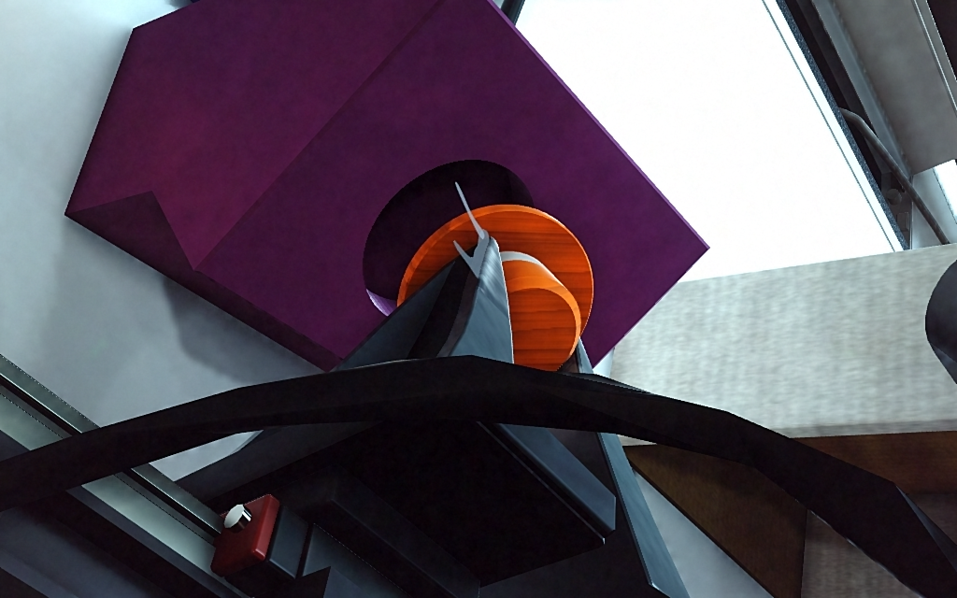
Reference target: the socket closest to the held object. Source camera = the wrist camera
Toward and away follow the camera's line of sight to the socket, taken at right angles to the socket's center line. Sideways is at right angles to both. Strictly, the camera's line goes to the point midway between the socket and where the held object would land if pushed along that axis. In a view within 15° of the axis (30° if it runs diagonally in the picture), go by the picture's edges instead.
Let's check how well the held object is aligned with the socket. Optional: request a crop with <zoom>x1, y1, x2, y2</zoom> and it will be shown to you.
<zoom>260, 70, 680, 490</zoom>
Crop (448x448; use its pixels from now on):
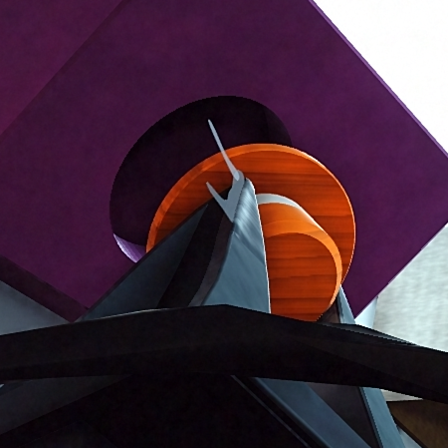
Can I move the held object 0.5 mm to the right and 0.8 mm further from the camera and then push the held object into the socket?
No. Swing the held object's back end 14° further from the camera, pivoting on its leading end. Then make that move, and slide it straight in.
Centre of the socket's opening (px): (204, 188)
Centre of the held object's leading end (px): (250, 245)
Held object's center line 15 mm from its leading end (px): (281, 283)
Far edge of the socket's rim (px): (252, 243)
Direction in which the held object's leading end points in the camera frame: [-0.31, -0.40, 0.86]
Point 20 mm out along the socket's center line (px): (257, 248)
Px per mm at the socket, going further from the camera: 4.2
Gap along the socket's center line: 19.1 mm
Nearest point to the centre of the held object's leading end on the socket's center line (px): (254, 245)
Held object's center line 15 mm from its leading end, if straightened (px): (294, 295)
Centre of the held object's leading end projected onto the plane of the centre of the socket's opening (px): (200, 188)
